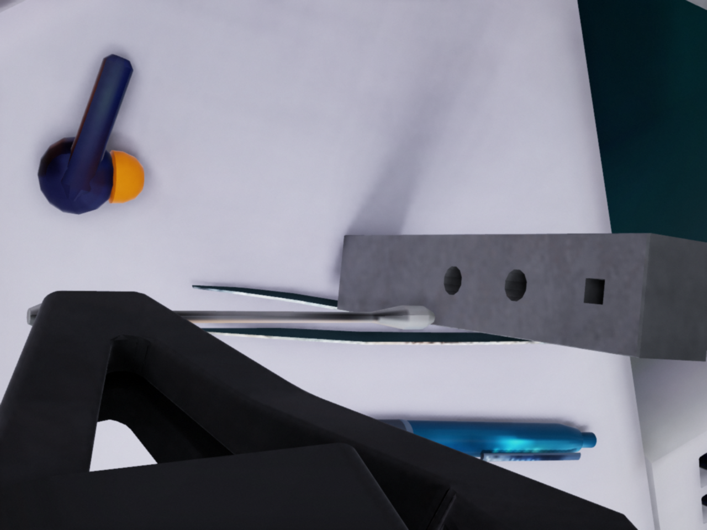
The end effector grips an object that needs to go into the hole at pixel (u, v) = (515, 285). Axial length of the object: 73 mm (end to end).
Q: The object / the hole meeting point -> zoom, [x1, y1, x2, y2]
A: [240, 150, 590, 500]
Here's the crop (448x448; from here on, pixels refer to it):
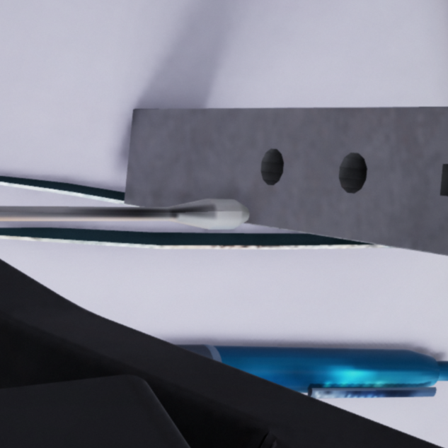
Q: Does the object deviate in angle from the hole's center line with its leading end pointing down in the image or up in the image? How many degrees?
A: up, 3°
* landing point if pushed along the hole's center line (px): [323, 220]
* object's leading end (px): [244, 214]
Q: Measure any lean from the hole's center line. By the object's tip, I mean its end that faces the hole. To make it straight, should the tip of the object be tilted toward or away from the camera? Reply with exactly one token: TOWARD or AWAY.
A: TOWARD
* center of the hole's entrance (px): [352, 172]
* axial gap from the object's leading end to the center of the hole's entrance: 15.1 mm
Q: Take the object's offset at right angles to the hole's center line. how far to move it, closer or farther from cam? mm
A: closer, 5.8 mm
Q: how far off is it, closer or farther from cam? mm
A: farther, 5.8 mm
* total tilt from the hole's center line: 5°
